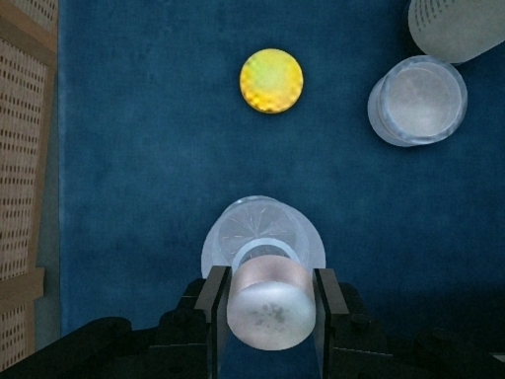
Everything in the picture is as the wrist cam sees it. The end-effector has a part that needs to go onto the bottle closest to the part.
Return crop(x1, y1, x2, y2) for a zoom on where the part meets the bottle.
crop(190, 199, 370, 379)
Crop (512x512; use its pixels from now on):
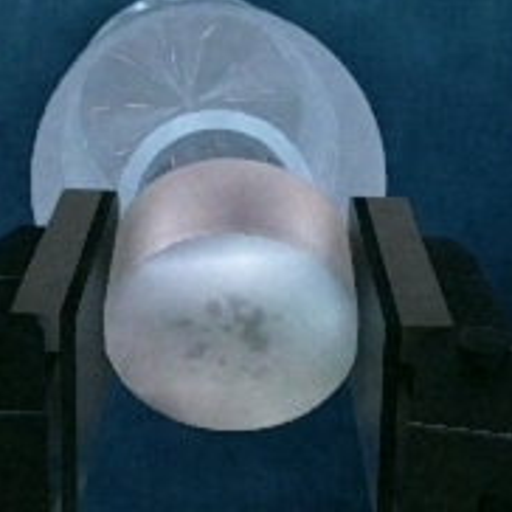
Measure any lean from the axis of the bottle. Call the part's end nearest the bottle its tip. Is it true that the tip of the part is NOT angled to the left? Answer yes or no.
yes
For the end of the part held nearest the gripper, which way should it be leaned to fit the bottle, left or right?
right
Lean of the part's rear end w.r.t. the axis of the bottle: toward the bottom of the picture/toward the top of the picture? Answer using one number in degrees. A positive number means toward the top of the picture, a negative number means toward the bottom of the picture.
-24.6
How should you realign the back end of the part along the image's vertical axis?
Tilt it up
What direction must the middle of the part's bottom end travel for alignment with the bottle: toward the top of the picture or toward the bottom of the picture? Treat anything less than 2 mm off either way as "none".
none
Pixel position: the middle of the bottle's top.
(216,211)
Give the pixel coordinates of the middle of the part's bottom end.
(231,256)
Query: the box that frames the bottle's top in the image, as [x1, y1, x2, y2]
[114, 108, 318, 313]
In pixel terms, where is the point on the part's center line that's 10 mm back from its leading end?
(230,309)
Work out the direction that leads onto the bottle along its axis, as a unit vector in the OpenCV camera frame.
[-0.02, -0.01, 1.00]
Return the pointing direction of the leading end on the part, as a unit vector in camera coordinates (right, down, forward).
[0.05, -0.43, 0.90]
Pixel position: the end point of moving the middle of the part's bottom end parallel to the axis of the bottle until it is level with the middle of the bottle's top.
(218,207)
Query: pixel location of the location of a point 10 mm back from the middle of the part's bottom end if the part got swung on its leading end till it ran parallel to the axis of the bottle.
(236,277)
